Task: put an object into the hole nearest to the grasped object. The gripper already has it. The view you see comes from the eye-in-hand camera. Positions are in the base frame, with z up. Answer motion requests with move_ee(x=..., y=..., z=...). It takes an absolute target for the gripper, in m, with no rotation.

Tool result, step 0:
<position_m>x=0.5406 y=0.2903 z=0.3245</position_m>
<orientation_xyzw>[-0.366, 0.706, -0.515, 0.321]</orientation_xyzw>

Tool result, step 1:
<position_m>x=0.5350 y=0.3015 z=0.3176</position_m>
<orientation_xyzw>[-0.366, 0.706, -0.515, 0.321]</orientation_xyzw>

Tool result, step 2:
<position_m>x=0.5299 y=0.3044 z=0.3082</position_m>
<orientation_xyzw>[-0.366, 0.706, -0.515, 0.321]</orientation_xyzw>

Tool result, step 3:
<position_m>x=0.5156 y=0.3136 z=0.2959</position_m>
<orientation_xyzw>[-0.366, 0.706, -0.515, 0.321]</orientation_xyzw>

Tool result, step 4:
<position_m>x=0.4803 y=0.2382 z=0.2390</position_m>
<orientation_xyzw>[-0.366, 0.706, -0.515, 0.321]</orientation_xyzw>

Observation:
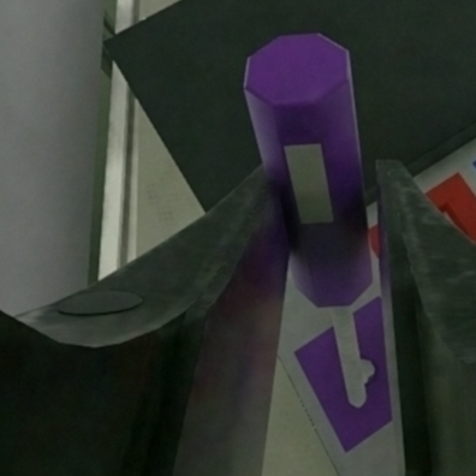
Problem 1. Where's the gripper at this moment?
x=0.4803 y=0.2382 z=0.2390
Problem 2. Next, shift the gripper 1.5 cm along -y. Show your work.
Now at x=0.4803 y=0.2382 z=0.2390
Move by x=0.0000 y=-0.0150 z=0.0000
x: 0.4803 + 0.0000 = 0.4803
y: 0.2382 - 0.0150 = 0.2232
z: 0.2390 + 0.0000 = 0.2390
Final answer: move_ee(x=0.4803, y=0.2232, z=0.2390)
